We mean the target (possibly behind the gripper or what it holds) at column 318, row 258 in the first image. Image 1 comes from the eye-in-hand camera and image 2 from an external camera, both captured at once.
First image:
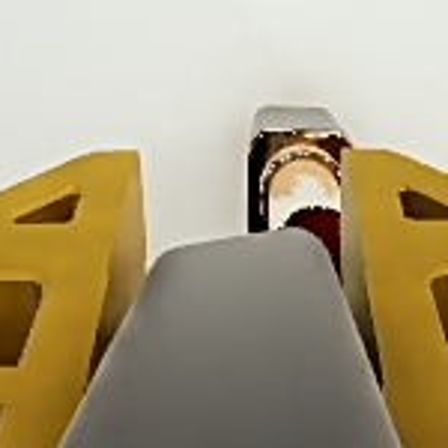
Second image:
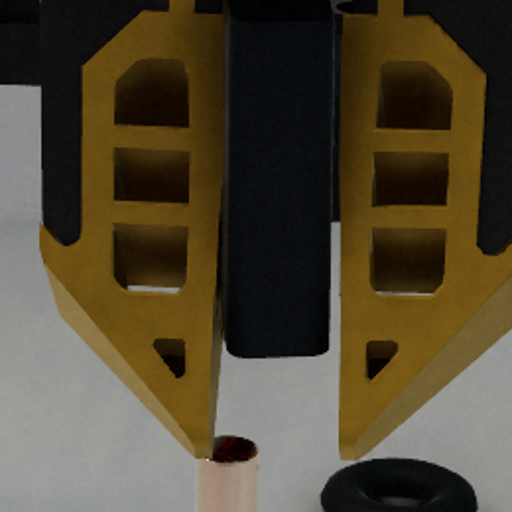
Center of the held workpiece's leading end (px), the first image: [248, 343]
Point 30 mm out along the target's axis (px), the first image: [342, 364]
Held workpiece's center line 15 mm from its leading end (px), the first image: [246, 412]
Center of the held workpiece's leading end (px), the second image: [275, 334]
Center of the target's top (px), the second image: [227, 449]
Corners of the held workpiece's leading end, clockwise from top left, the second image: [219, 312], [321, 309], [331, 355], [228, 359]
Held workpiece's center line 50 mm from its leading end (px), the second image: [278, 13]
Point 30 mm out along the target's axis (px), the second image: [231, 260]
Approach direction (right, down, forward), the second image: [-0.01, 0.89, 0.46]
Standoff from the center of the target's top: 17.6 mm
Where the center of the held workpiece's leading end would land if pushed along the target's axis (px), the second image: [272, 444]
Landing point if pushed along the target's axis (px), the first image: [251, 285]

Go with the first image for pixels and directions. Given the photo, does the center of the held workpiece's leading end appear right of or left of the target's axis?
Left

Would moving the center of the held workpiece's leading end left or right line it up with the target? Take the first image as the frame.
Right

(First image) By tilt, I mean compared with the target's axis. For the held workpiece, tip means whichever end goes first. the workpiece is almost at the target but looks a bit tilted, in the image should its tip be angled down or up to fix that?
its tip should be angled up.

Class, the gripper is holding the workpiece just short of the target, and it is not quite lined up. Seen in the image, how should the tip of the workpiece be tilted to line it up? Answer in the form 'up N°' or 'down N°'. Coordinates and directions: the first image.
up 1.8°

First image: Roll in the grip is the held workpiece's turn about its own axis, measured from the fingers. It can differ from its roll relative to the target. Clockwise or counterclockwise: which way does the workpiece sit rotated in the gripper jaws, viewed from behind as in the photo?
Counterclockwise

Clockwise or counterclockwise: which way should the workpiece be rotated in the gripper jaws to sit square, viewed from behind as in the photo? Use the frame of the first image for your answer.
Clockwise

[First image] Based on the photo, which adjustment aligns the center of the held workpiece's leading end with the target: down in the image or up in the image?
Up
